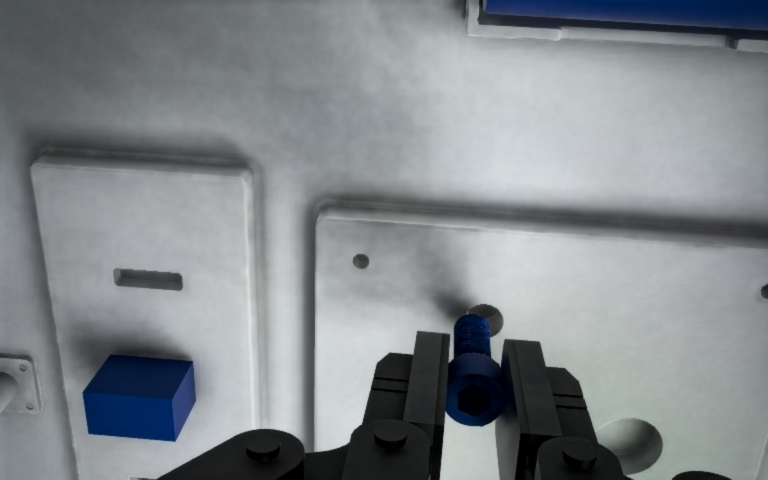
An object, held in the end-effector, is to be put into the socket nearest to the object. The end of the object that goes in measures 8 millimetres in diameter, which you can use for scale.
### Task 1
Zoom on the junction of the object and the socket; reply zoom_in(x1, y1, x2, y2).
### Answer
zoom_in(410, 280, 560, 430)
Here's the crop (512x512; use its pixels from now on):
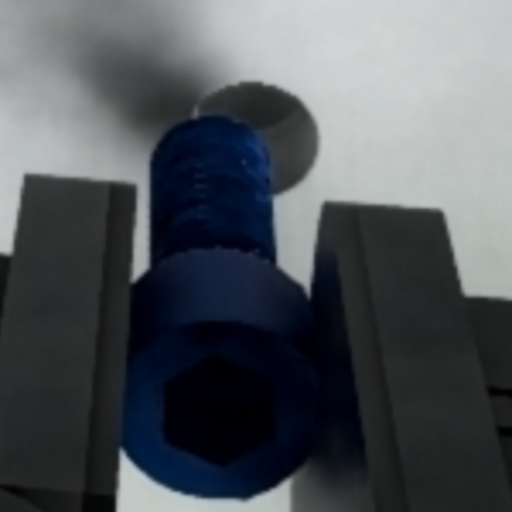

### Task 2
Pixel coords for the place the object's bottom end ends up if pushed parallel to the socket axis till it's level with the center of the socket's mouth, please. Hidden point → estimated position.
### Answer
[209, 138]

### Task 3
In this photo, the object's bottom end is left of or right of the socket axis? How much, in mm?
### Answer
2.8 mm left

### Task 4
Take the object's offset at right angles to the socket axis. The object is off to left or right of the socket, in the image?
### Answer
Left

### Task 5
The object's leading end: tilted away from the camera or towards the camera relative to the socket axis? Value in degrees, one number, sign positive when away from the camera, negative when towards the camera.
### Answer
+1

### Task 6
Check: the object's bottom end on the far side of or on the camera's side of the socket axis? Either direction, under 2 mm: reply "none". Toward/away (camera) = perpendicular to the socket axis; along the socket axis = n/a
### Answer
none

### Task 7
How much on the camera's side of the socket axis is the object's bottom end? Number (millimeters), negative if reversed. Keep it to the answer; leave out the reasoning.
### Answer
+0.3

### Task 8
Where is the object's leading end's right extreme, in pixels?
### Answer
[271, 166]

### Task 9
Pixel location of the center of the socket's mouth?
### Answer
[251, 142]

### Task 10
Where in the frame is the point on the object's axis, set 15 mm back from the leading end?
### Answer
[213, 288]

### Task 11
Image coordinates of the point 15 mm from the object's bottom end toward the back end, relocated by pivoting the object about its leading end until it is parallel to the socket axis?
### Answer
[212, 292]

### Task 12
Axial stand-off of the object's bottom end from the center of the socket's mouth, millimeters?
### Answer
3.8 mm

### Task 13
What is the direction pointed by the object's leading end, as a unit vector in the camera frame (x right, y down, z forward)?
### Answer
[0.08, -0.40, 0.91]

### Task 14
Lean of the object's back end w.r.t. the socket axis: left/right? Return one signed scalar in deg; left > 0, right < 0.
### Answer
0
